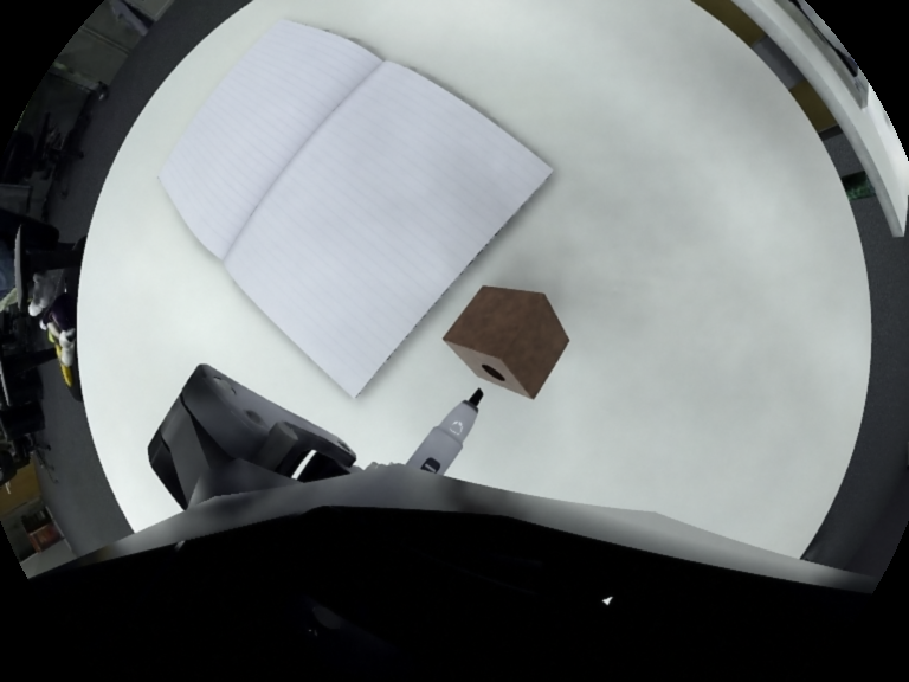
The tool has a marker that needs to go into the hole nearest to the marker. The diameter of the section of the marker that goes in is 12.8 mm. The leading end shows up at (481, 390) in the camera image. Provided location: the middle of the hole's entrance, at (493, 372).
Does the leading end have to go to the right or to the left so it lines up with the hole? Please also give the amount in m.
0.000 m
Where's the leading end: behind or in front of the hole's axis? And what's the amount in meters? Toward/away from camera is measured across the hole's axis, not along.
Can't tell exactly from this view: somewhere between 0.008 m in front and 0.002 m behind. A closer look or another angle would help.
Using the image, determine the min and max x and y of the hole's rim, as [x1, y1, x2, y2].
[481, 364, 505, 381]
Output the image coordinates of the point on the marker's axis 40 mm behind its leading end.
(431, 460)
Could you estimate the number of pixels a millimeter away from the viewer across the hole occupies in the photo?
0.5
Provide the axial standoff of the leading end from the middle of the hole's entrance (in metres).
0.011 m
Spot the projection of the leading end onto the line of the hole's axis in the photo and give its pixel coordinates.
(480, 391)
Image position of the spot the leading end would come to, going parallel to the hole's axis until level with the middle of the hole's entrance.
(494, 371)
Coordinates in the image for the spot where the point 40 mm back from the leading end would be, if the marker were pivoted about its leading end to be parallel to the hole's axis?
(432, 460)
